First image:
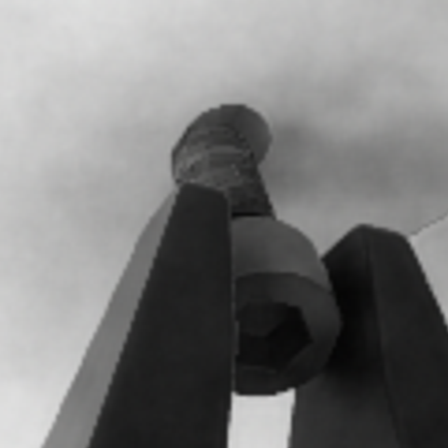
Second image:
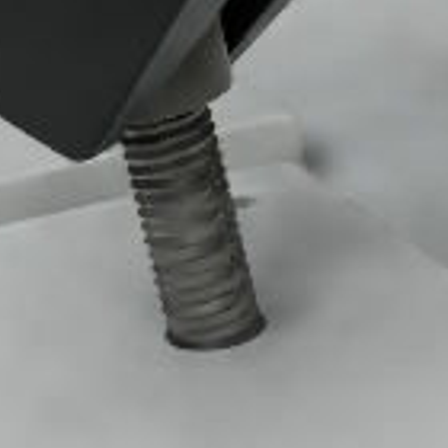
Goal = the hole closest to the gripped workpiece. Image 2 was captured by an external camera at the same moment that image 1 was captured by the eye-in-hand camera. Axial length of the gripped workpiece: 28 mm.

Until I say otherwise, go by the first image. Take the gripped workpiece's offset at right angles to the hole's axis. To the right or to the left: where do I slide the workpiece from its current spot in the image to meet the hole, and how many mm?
To the right, 2.0 mm
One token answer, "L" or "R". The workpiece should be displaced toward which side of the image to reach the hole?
R
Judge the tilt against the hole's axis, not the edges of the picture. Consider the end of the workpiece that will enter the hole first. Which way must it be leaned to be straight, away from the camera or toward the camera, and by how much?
Toward the camera, 6°
